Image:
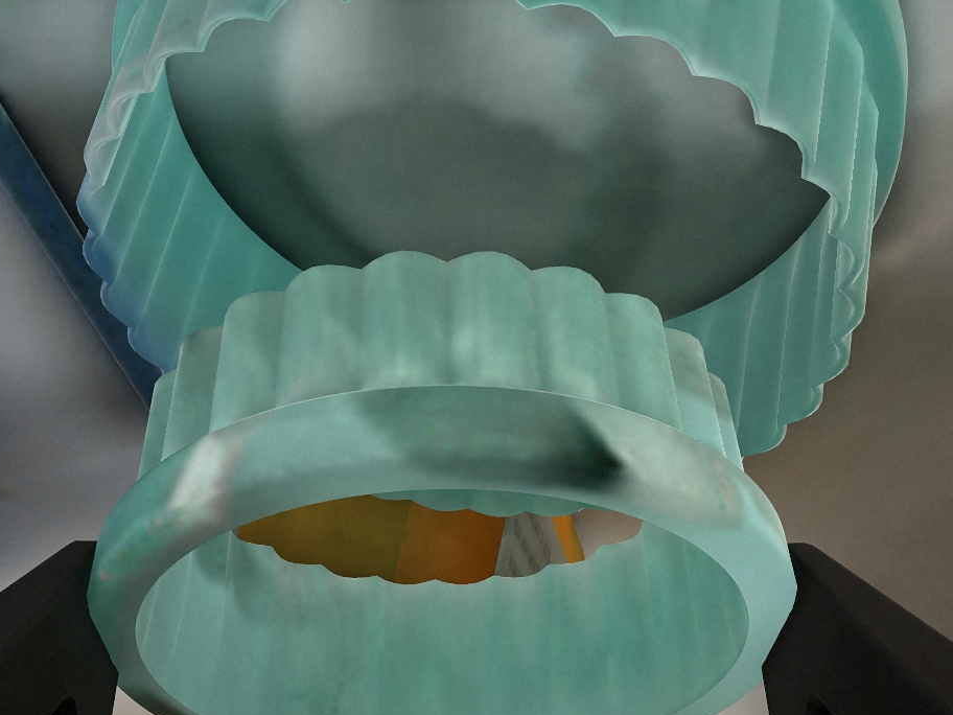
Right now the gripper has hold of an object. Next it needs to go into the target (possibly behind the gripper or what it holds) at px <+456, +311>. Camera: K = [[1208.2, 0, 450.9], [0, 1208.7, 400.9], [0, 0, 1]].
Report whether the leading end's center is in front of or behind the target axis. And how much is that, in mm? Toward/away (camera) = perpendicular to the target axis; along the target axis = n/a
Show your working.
Leading end at [439, 449], target at [456, 311]
Gap along the axis ≈ 9.3 mm
Pushed straight in, it lands at [453, 383]
Its miss has a component of 71.6 px away from the viewer
Scale that way ≈ 5.85 px/mm
Offset = 71.6 / 5.85 = 12.2 mm
Answer: Behind, 12.2 mm

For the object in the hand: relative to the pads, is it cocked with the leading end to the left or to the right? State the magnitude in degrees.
Left, 1 degree

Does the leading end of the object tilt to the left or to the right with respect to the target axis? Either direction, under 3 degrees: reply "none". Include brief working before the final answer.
Leading end at [439, 449]
20 mm back along its center line: [442, 615]
If it were straight, that would be at [405, 611]
The difference has a component of 37.1 px to the right
At about 10.11 px/mm, that's 37.1 / 10.11 = 3.7 mm
Its tail end leans asin(3.7 / 20) = 11° that way, so its leading end points to the left
Answer: Left
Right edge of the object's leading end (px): [719, 466]
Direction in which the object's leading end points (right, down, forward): [-0.02, -0.80, 0.60]
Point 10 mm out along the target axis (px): [440, 384]
